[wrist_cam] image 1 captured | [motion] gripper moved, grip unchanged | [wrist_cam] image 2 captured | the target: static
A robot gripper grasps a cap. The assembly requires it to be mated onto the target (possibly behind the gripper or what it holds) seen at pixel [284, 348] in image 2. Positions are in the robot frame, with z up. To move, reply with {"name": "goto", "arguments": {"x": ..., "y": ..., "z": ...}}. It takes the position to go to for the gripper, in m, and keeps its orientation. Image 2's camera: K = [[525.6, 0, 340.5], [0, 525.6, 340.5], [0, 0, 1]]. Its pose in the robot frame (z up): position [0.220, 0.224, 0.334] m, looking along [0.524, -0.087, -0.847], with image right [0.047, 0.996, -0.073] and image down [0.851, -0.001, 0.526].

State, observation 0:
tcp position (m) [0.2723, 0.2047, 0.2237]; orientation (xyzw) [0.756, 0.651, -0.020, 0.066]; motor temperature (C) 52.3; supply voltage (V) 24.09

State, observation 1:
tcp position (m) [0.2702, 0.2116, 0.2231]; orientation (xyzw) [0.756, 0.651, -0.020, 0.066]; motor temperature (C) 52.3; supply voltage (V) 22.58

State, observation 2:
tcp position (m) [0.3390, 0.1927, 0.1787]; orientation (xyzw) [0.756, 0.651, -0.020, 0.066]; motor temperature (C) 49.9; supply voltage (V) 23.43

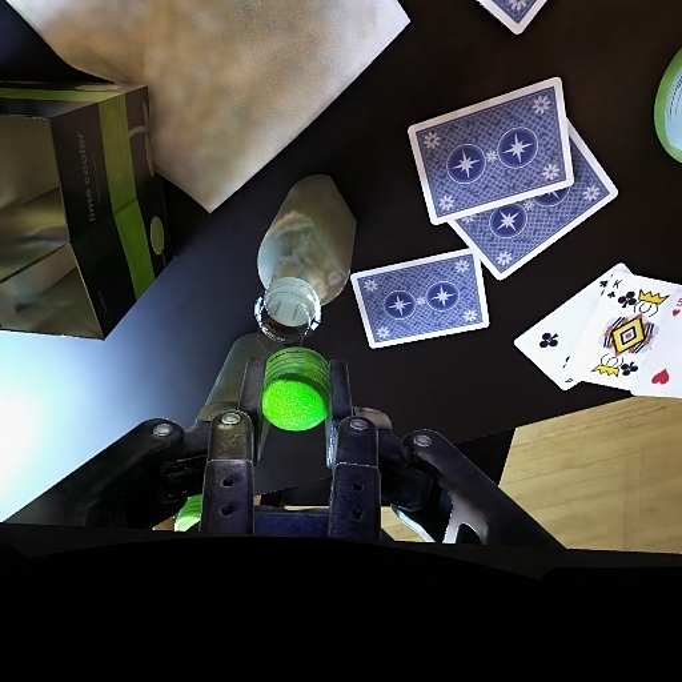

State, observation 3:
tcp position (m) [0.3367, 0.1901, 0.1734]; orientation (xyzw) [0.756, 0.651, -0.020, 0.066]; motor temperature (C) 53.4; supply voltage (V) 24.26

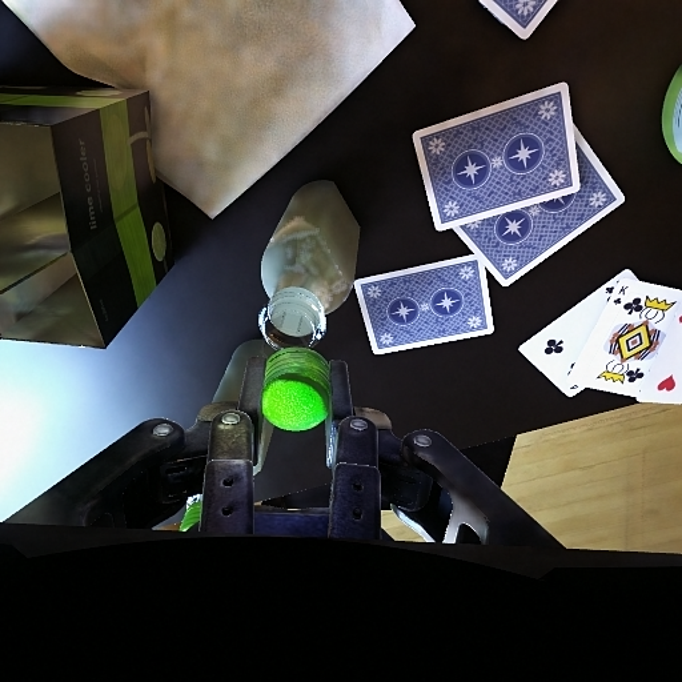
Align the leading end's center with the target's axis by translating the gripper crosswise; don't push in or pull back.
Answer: {"name": "goto", "arguments": {"x": 0.3341, "y": 0.1832, "z": 0.1734}}

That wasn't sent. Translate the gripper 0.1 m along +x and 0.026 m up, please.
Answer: {"name": "goto", "arguments": {"x": 0.4367, "y": 0.1901, "z": 0.1994}}
